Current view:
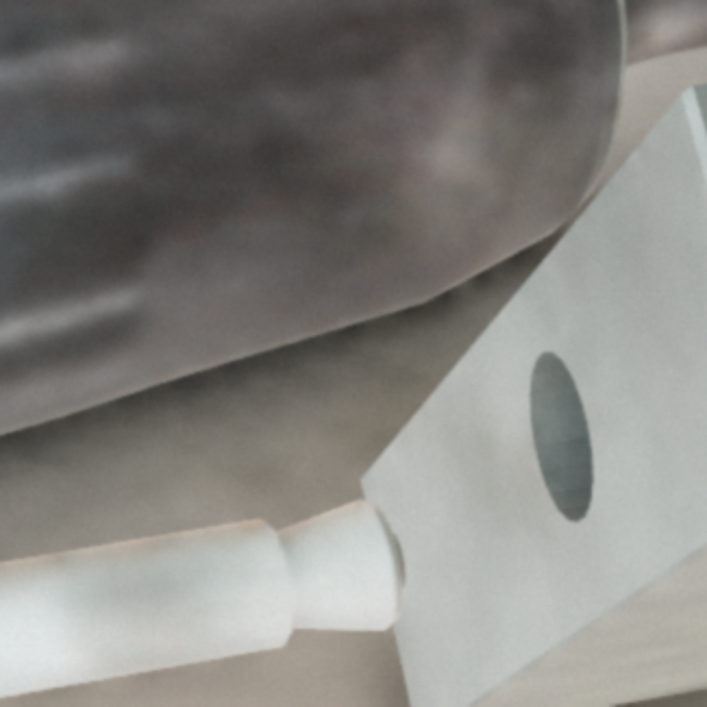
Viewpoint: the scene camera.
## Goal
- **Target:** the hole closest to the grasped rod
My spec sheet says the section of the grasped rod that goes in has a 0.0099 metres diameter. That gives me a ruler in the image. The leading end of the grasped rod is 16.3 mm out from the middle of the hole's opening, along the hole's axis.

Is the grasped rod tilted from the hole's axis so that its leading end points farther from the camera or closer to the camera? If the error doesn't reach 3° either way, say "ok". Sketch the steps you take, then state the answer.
If it were straight, the grasped rod would be seen about 75° from end-on
It's seen about 75° from end-on
Its rear end leans 75 - 75 = 0°
Final answer: ok
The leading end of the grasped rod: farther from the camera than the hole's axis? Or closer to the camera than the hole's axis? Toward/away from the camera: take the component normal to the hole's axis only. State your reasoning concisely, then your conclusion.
Leading end at (396, 560), hole at (560, 436)
Gap along the axis ≈ 16.3 mm
Pushed straight in, it lands at (596, 526)
Its miss has a component of 19.1 px closer to the camera
Scale that way ≈ 4.21 px/mm
Offset = 19.1 / 4.21 = 4.5 mm
Final answer: closer
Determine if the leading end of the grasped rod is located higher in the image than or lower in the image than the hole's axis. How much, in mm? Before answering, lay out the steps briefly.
Leading end at (396, 560), hole at (560, 436)
Gap along the axis ≈ 16.3 mm
Pushed straight in, it lands at (596, 526)
Its miss has a component of 94.6 px down in the image
Scale that way ≈ 12.92 px/mm
Offset = 94.6 / 12.92 = 7.3 mm
Final answer: lower, 7.3 mm
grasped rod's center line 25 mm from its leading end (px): (75, 616)
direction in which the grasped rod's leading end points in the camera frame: [0.97, -0.13, 0.21]
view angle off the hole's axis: 71°
